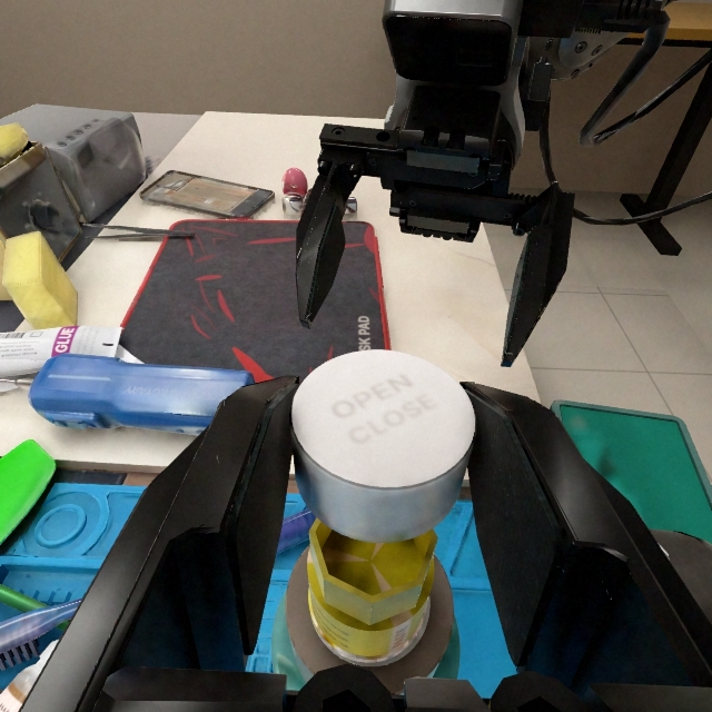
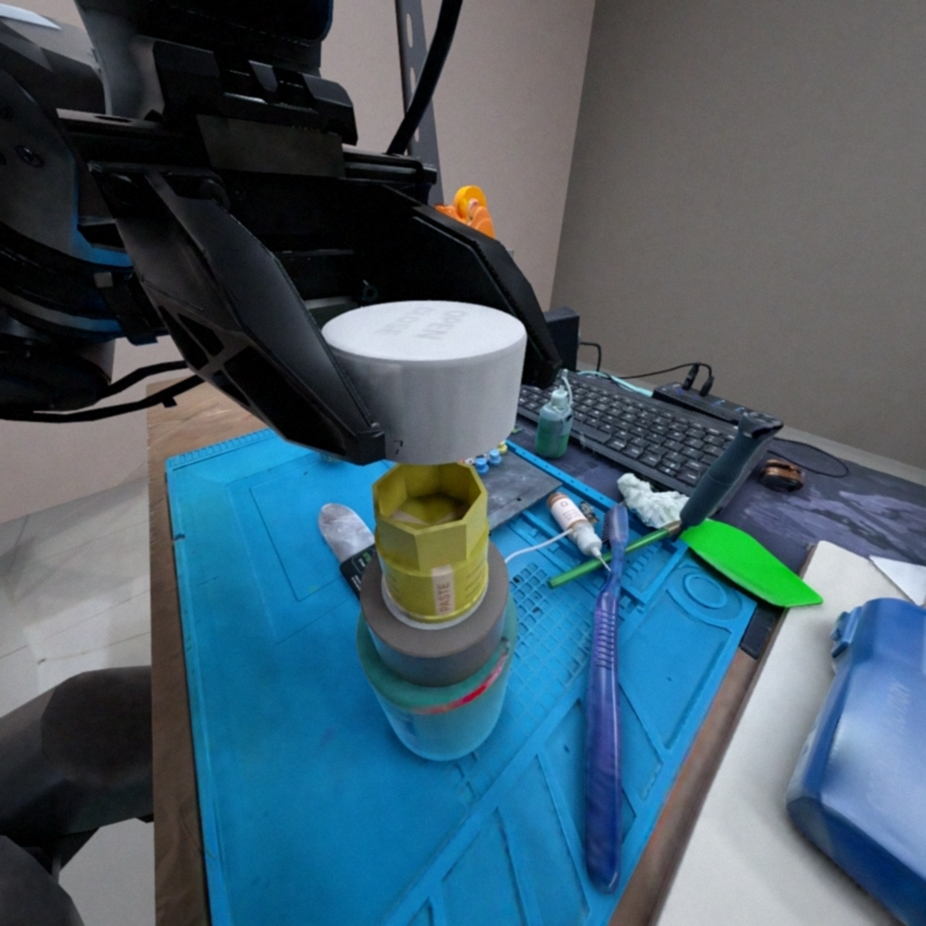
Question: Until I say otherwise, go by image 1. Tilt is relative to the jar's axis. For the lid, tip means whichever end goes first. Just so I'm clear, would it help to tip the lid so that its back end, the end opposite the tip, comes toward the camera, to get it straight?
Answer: Yes
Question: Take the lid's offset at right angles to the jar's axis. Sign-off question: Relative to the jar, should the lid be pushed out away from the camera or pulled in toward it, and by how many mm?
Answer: In toward the camera, 3.7 mm
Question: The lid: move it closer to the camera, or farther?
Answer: Closer
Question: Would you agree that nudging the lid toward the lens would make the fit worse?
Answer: No
